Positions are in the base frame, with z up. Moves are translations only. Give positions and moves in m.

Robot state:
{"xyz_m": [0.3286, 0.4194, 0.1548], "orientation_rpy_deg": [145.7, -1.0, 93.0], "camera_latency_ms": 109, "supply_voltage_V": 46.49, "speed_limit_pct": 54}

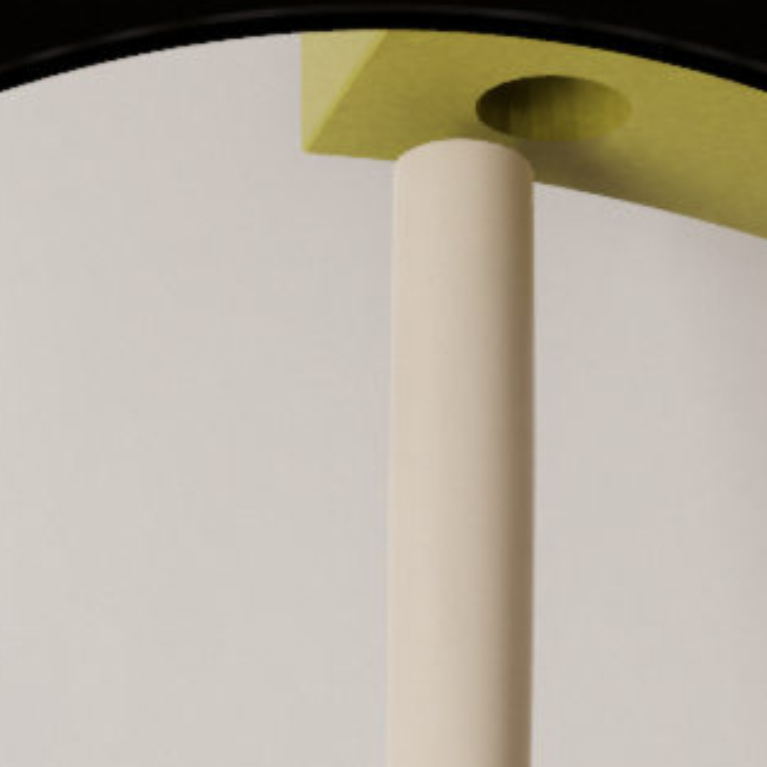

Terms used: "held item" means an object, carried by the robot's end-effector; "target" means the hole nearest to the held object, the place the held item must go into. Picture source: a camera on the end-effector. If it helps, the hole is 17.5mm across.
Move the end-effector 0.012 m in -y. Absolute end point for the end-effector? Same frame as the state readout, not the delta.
[0.3286, 0.4074, 0.1548]
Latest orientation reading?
[145.7, -1.0, 93.0]
